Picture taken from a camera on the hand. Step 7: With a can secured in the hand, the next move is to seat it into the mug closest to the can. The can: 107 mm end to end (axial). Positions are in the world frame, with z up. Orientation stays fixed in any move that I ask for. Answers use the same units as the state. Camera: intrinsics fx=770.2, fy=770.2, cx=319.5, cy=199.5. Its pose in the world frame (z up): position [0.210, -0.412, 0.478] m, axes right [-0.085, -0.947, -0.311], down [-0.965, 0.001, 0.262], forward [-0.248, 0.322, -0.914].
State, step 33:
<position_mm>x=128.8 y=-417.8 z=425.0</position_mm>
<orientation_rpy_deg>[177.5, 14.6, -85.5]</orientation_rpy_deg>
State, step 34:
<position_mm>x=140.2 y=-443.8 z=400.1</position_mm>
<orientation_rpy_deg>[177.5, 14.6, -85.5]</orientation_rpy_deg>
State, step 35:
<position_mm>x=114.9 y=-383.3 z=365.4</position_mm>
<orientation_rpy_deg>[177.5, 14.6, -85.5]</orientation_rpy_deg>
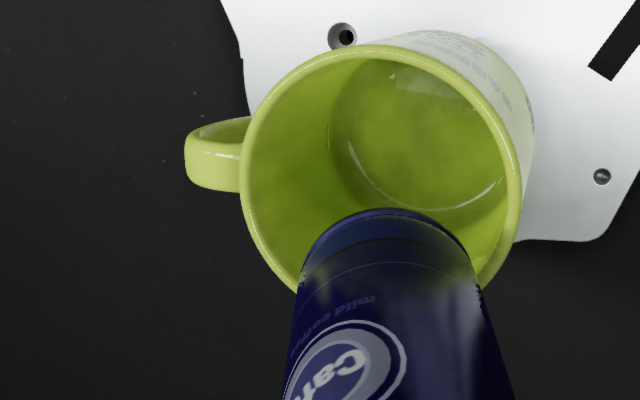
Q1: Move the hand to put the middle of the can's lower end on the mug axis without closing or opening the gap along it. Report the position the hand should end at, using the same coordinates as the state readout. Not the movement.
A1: x=139.9 y=-377.7 z=365.4

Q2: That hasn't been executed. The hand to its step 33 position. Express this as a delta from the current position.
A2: x=13.9 y=-34.5 z=59.6
